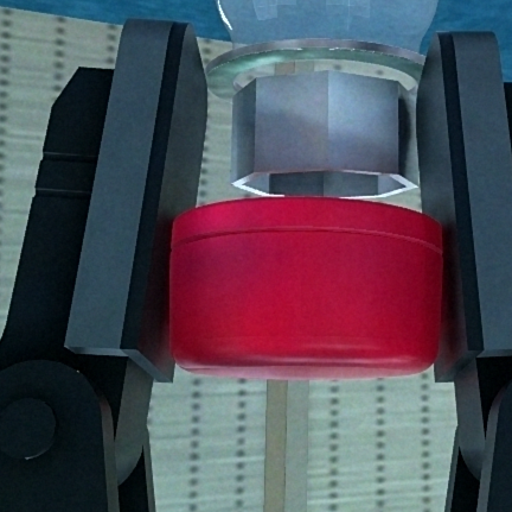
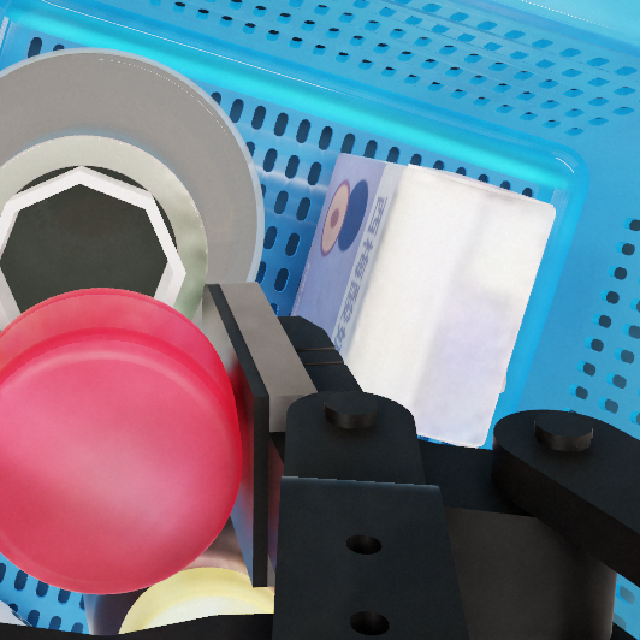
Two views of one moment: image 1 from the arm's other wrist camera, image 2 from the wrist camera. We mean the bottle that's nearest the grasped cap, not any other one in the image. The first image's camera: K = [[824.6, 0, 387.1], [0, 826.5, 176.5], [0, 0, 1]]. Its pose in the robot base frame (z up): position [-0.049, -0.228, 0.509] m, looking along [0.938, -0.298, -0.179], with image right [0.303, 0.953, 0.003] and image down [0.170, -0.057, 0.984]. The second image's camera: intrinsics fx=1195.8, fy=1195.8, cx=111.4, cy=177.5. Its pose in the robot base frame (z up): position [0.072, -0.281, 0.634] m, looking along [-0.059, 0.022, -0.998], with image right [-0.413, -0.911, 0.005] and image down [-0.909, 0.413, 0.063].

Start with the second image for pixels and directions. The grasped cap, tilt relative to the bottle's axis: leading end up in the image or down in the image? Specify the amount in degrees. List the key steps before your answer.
Leading end at (101,415)
10 mm back along its center line: (102,449)
If it were straight, that would be at (100,439)
The difference has a component of 9.6 px down in the image
At about 9.15 px/mm, that's 9.6 / 9.15 = 1.0 mm
Its back end leans asin(1.0 / 10) = 6° that way, so its leading end points up in the image
Final answer: up, 6 degrees
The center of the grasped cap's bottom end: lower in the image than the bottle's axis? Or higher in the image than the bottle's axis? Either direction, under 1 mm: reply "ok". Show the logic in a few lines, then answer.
Leading end at (101,415), bottle at (81,275)
Gap along the axis ≈ 7.8 mm
Pushed straight on, it lands at (101,398)
Its miss has a component of 123.6 px down in the image
Scale that way ≈ 8.12 px/mm
Offset = 123.6 / 8.12 = 15.2 mm
Final answer: lower
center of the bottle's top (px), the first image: (325,185)
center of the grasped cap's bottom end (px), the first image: (309,229)
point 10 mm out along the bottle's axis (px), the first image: (324,259)
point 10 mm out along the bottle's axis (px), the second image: (79,288)
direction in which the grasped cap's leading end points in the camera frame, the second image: [-0.02, -0.17, 0.99]
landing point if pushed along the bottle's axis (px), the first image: (310,163)
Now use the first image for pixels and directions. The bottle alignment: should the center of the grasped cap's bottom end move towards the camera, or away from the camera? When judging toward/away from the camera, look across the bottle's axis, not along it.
away
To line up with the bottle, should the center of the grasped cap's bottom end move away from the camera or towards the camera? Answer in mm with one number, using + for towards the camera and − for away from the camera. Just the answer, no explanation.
-15.3
